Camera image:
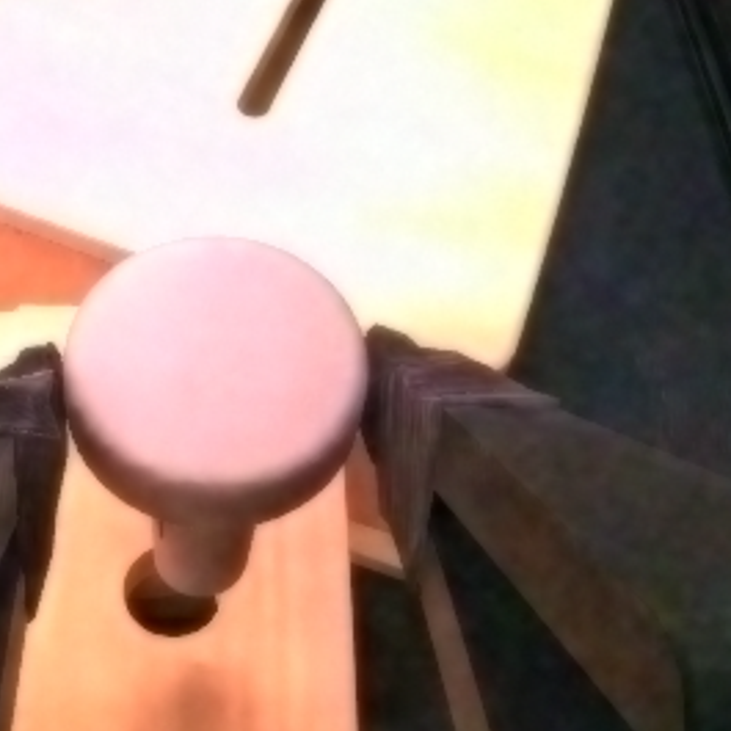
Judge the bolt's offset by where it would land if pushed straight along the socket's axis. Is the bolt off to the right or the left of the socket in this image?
The right
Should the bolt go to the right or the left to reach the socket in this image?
The left
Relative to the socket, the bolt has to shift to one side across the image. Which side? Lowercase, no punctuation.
left
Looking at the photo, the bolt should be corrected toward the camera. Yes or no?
No
